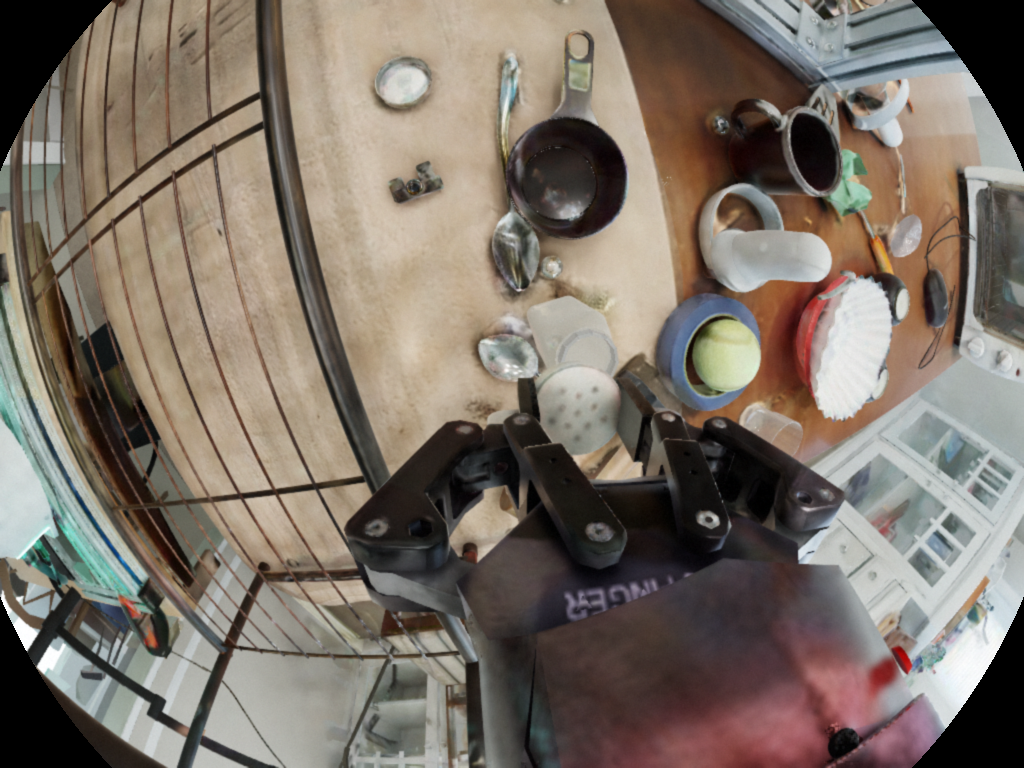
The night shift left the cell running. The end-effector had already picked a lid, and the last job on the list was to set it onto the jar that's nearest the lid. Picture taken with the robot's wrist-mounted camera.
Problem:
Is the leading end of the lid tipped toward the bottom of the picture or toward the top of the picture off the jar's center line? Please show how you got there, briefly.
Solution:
Leading end at [571, 403]
10 mm back along its center line: [575, 408]
If it were straight, that would be at [576, 413]
The difference has a component of 4.4 px toward the top of the picture
At about 2.07 px/mm, that's 4.4 / 2.07 = 2.1 mm
Its rear end leans asin(2.1 / 10) = 12° that way, so its leading end points toward the bottom of the picture
Answer: Down
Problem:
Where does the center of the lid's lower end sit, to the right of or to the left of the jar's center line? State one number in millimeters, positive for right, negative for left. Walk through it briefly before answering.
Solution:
Leading end at [571, 403], jar at [590, 362]
Gap along the axis ≈ 46.1 mm
Pushed straight on, it lands at [552, 370]
Its miss has a component of 37.5 px left
Scale that way ≈ 1.68 px/mm
Offset = 37.5 / 1.68 = 22.3 mm
Answer: -22.3
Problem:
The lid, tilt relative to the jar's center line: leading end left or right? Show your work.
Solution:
Leading end at [571, 403]
10 mm back along its center line: [575, 408]
If it were straight, that would be at [576, 413]
The difference has a component of 1.1 px left
At about 2.2 px/mm, that's 1.1 / 2.2 = 0.5 mm
Its rear end leans asin(0.5 / 10) = 3° that way, so its leading end points right
Answer: Right
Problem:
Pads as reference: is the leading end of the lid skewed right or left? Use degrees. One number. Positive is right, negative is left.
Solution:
0
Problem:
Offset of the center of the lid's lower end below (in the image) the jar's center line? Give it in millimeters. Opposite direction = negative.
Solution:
+4.6
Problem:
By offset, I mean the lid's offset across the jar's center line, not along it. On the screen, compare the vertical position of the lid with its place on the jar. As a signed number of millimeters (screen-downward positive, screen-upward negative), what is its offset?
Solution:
+4.6 mm
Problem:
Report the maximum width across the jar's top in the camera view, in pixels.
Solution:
60 px
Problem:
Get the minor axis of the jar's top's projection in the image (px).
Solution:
54 px
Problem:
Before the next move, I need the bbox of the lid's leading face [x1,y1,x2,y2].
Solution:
[527, 360, 613, 445]
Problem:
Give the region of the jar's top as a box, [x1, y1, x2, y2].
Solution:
[561, 332, 618, 390]
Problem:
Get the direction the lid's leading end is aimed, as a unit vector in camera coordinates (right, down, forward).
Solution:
[-0.04, -0.16, 0.99]
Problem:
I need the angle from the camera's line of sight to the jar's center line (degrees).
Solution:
25 degrees
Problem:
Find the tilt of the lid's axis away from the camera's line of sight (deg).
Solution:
16 degrees
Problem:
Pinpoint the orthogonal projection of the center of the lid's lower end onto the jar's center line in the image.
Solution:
[617, 392]
